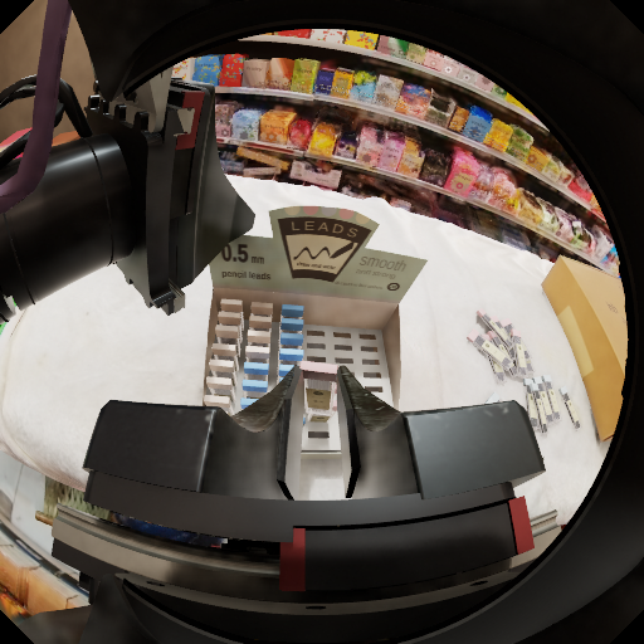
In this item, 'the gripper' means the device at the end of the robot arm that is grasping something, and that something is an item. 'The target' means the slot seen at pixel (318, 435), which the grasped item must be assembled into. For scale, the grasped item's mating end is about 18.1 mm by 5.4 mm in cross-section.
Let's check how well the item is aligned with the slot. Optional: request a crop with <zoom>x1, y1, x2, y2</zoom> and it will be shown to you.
<zoom>260, 350, 390, 480</zoom>
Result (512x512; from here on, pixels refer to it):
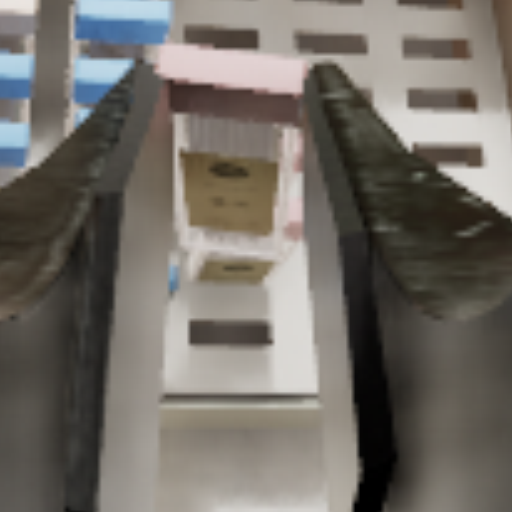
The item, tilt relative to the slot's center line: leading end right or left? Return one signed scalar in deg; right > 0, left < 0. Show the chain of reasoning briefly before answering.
Leading end at [232, 241]
50 mm back along its center line: [231, 139]
If it were straight, that would be at [293, 137]
The difference has a component of 61.1 px left
At about 7.04 px/mm, that's 61.1 / 7.04 = 8.7 mm
Its rear end leans asin(8.7 / 50) = 10° that way, so its leading end points right
Answer: 10
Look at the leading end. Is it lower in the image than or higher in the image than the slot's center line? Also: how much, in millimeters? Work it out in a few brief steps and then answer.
Leading end at [232, 241], slot at [230, 333]
Gap along the axis ≈ 39.1 mm
Pushed straight in, it lands at [200, 295]
Its miss has a component of 36.5 px up in the image
Scale that way ≈ 4.54 px/mm
Offset = 36.5 / 4.54 = 8.0 mm
Answer: higher, 8.0 mm
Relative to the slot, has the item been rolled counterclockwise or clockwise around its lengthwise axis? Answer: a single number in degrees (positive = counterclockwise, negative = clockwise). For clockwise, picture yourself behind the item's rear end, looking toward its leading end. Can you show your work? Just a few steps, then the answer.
Across its leading end, its midline runs from [182, 235] to [282, 248]
Matched to the slot, that would run from [181, 243] to [283, 240]
So it's rolled about 9° clockwise
Answer: -9
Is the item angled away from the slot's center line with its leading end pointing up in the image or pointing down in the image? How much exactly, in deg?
up, 1°
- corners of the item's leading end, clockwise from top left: [184, 221], [284, 234], [280, 262], [179, 249]
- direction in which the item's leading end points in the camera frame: [-0.01, 0.56, 0.83]
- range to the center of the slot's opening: 24.8 cm
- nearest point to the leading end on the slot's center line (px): [268, 286]
